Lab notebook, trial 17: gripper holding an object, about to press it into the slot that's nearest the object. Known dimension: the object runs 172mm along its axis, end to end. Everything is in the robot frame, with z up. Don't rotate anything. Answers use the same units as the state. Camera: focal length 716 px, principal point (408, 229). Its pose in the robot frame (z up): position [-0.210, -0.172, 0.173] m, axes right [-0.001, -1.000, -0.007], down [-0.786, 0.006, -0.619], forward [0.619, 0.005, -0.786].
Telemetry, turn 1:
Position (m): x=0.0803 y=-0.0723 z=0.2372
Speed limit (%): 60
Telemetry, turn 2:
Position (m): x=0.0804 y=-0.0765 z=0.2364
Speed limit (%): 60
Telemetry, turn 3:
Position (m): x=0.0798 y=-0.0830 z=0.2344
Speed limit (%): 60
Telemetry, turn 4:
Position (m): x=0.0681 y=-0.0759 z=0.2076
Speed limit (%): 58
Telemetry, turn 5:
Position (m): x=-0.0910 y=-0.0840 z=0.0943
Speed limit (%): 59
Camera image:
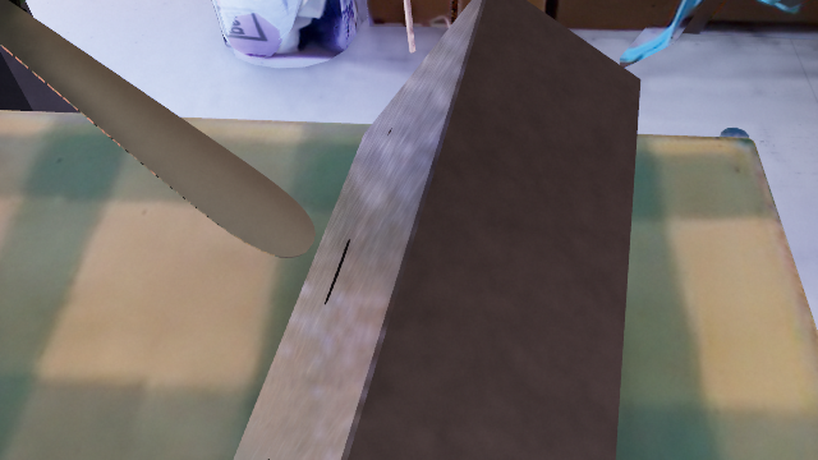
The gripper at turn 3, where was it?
x=0.0798 y=-0.0830 z=0.2344
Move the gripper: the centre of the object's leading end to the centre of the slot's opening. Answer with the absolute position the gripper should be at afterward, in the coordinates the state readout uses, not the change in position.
x=-0.0922 y=-0.0892 z=0.0882
